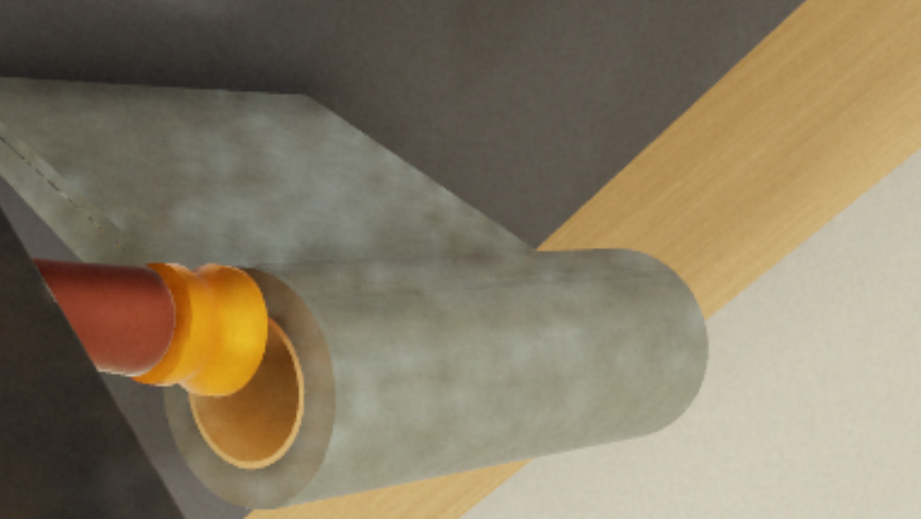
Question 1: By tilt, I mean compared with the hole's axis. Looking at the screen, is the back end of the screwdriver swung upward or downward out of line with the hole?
upward

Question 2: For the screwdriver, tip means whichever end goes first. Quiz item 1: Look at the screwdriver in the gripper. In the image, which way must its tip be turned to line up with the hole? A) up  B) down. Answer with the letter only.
A

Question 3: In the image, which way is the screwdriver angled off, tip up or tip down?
Tip down

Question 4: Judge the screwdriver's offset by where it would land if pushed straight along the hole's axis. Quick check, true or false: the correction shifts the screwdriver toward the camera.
False

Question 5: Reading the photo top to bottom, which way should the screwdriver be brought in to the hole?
Toward the bottom

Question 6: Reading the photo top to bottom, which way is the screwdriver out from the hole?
Toward the top
